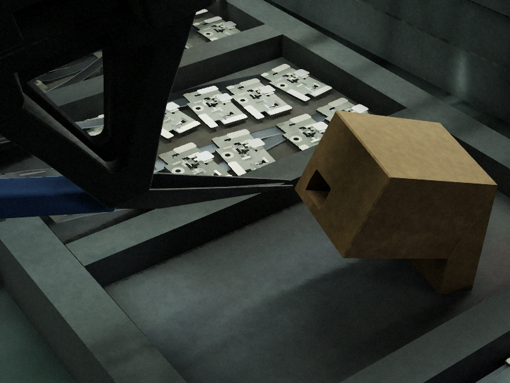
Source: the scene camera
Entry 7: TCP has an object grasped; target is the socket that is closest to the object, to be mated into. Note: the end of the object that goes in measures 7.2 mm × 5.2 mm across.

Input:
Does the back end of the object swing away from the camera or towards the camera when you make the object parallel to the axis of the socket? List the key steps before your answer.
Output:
Leading end at (290, 183)
50 mm back along its center line: (159, 190)
If it were straight, that would be at (164, 175)
The difference has a component of 5.3 px away from the camera
At about 1.53 px/mm, that's 5.3 / 1.53 = 3.5 mm
Its back end leans asin(3.5 / 50) = 4° that way, so its leading end points towards the camera
Final answer: towards

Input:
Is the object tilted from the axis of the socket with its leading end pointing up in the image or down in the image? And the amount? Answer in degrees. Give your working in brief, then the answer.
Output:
Leading end at (290, 183)
50 mm back along its center line: (159, 190)
If it were straight, that would be at (164, 175)
The difference has a component of 14.8 px down in the image
At about 3.15 px/mm, that's 14.8 / 3.15 = 4.7 mm
Its back end leans asin(4.7 / 50) = 5° that way, so its leading end points up in the image
Final answer: up, 5°

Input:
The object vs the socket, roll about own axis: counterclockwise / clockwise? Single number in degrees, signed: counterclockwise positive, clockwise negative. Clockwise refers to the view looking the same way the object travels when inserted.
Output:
-1

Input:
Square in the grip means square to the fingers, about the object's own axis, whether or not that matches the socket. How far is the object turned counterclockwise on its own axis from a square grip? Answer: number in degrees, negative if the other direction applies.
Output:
-7

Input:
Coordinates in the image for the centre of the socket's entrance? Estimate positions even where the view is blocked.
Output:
(317, 189)

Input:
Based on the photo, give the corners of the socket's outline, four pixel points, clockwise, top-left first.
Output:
(316, 168), (331, 189), (319, 210), (304, 189)

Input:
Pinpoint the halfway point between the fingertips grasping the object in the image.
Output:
(122, 187)

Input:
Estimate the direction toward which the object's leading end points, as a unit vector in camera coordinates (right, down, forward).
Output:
[0.86, -0.05, 0.51]

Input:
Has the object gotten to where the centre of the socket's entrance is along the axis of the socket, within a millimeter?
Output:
no

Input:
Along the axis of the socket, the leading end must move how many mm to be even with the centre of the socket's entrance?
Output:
12.6 mm

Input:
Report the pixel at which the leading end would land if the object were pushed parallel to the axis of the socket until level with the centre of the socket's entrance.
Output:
(319, 185)

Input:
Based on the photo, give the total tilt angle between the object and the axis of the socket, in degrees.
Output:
7°
